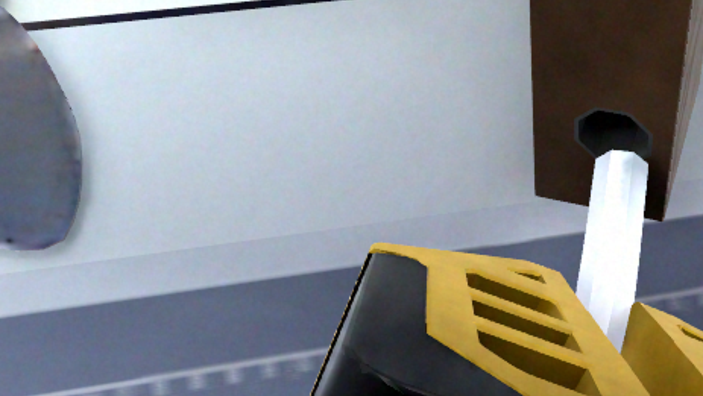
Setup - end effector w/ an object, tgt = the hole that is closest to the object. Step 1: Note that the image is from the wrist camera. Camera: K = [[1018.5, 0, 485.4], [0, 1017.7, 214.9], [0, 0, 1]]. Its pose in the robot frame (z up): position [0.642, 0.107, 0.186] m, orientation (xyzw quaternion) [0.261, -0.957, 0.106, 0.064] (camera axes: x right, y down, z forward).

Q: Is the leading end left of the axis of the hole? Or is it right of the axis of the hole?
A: Right
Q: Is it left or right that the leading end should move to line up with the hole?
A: Left
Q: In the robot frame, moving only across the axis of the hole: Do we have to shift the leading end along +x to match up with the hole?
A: Yes
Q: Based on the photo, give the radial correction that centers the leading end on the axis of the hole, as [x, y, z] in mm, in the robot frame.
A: [3.0, 0.0, 0.7]
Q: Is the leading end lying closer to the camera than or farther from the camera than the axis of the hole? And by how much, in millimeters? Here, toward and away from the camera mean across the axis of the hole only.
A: 1 mm farther
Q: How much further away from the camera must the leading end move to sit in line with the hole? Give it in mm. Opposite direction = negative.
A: -1
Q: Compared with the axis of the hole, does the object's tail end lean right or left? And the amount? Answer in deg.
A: 6° right
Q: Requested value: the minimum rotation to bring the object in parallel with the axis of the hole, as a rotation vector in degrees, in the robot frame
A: [-2, 2, -5]
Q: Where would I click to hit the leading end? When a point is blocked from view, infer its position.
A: (621, 168)
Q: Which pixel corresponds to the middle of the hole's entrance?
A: (612, 137)
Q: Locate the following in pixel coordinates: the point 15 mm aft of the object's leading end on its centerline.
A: (608, 248)
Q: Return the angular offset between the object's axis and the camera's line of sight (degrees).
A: 50
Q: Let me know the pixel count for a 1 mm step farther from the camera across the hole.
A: 4.5
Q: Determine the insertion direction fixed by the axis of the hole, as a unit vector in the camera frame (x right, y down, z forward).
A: [0.30, -0.76, 0.58]
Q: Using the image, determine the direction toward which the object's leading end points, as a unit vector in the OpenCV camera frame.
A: [0.21, -0.78, 0.59]
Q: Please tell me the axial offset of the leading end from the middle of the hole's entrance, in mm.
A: 4
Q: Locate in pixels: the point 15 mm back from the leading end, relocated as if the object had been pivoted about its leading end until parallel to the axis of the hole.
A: (598, 245)
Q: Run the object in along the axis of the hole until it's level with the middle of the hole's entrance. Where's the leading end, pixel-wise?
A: (627, 148)
